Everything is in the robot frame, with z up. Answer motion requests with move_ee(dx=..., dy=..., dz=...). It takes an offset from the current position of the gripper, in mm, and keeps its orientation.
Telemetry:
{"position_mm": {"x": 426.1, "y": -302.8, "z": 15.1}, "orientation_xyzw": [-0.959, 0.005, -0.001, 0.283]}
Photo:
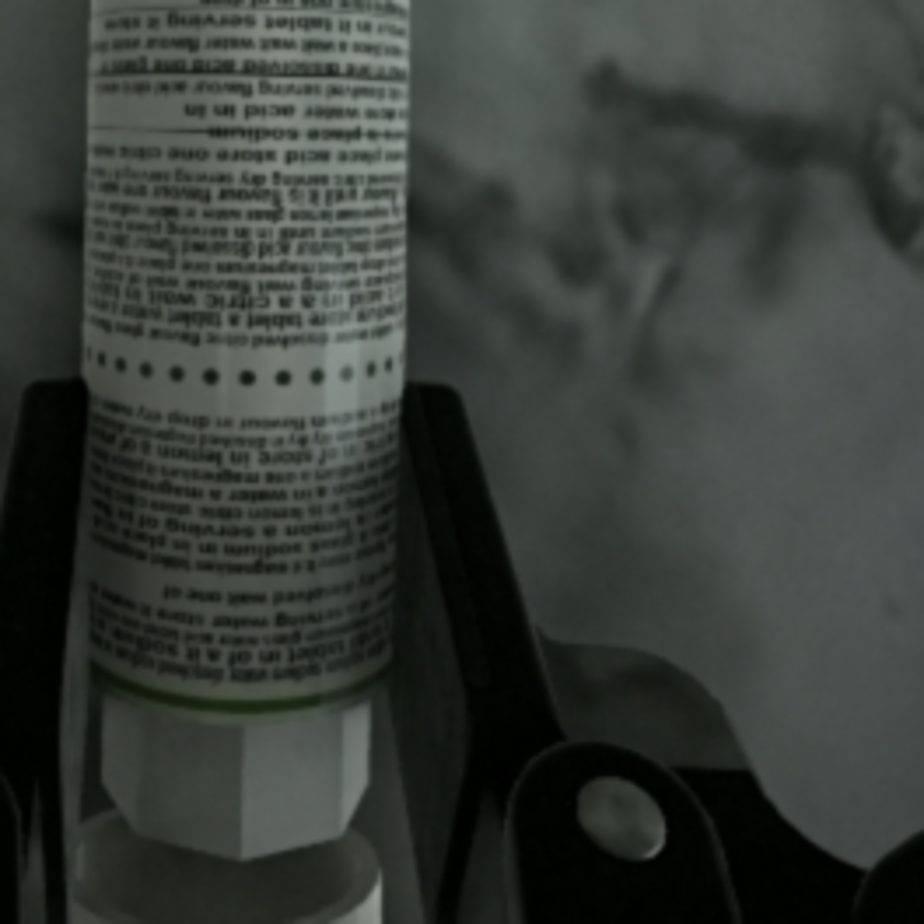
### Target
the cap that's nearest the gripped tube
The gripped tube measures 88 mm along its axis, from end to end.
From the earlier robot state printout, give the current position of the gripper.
{"x": 426.1, "y": -302.8, "z": 15.1}

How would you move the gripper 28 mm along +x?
move_ee(dx=28.0, dy=0.0, dz=0.0)
